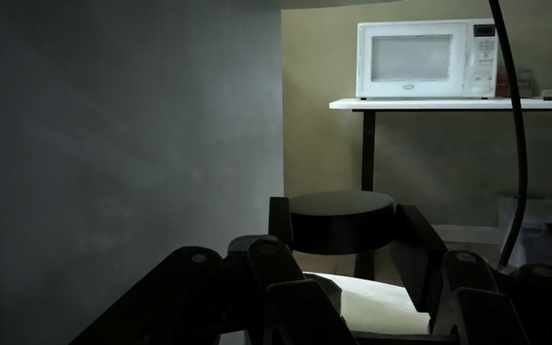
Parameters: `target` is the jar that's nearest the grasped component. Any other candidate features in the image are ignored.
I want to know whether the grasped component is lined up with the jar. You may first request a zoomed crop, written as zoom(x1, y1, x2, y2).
zoom(170, 35, 480, 345)
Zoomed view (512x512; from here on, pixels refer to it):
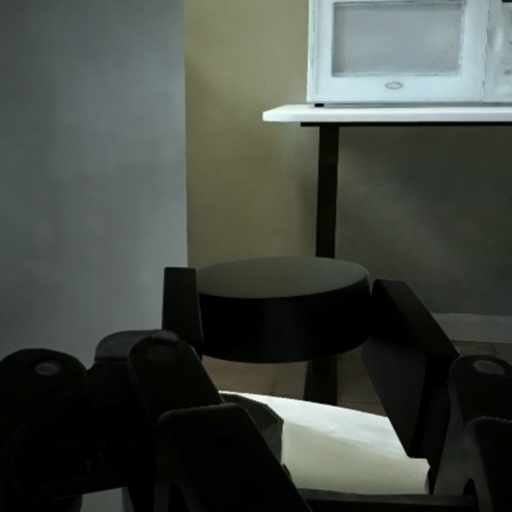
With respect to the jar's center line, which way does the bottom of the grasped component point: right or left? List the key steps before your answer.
Bottom at (275, 333)
10 mm back along its center line: (272, 292)
If it were straight, that would be at (276, 292)
The difference has a component of 3.2 px left
At about 4.28 px/mm, that's 3.2 / 4.28 = 0.7 mm
Its back end leans asin(0.7 / 10) = 4° that way, so its bottom points right
Final answer: Right
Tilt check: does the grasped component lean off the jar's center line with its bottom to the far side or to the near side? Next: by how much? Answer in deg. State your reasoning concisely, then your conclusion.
Bottom at (275, 333)
10 mm back along its center line: (272, 292)
If it were straight, that would be at (276, 292)
The difference has a component of 0.3 px to the far side
At about 1.17 px/mm, that's 0.3 / 1.17 = 0.3 mm
Its back end leans asin(0.3 / 10) = 2° that way, so its bottom points to the near side
Final answer: Near side, 2°
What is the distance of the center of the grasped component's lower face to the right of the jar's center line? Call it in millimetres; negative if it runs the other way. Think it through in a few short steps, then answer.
Bottom at (275, 333), jar at (205, 423)
Gap along the axis ≈ 23.3 mm
Pushed straight on, it lands at (274, 424)
Its miss has a component of 68.8 px right
Scale that way ≈ 4.1 px/mm
Offset = 68.8 / 4.1 = 16.8 mm
Final answer: 16.8
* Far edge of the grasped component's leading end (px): (271, 308)
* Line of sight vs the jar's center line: 65°
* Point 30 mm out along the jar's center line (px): (205, 305)
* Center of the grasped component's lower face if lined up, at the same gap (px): (205, 332)
